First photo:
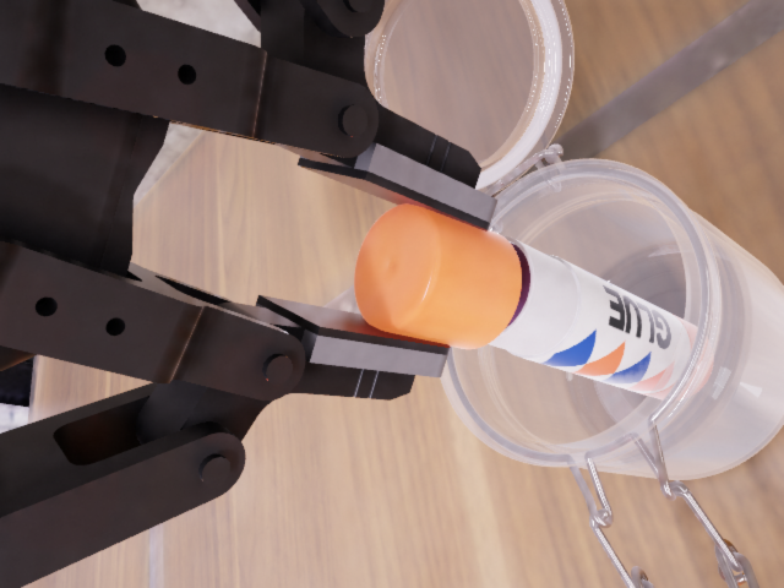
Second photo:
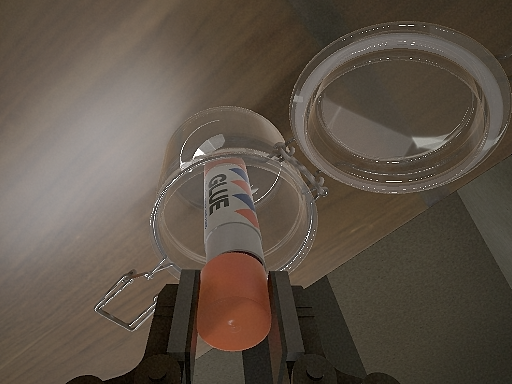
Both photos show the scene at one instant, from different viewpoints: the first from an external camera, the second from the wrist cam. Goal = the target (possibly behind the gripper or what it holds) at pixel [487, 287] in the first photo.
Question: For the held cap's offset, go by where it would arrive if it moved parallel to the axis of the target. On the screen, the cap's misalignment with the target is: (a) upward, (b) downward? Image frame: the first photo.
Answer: (b) downward
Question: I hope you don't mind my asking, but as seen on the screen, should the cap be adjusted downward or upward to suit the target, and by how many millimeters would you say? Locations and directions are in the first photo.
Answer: Upward, 1.6 mm
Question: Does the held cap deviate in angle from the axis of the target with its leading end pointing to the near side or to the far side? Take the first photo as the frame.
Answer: Near side
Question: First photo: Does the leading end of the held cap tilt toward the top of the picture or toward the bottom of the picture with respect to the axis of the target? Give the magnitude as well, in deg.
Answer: 4 deg up
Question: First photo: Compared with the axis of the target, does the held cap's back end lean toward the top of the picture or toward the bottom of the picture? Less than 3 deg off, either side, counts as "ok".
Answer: Down
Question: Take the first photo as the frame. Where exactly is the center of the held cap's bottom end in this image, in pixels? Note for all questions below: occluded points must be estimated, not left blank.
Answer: (474, 289)
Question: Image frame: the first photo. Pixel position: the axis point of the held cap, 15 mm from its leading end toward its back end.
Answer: (426, 275)
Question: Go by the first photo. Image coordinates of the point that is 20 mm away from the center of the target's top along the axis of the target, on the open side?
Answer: (428, 264)
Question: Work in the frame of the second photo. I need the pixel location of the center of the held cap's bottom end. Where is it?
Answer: (233, 279)
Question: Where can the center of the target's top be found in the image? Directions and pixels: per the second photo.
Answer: (236, 273)
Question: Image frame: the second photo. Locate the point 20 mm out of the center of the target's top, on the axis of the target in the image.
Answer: (240, 309)
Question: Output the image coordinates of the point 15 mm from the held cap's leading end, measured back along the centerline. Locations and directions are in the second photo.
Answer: (233, 305)
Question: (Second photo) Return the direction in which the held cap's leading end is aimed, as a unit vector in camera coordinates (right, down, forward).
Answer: [-0.06, -0.44, 0.89]
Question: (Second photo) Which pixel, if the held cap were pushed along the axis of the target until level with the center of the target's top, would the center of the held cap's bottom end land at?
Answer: (232, 273)
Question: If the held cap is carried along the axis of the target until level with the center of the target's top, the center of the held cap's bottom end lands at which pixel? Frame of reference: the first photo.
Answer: (485, 293)
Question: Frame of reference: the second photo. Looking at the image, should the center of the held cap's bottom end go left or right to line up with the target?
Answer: Right
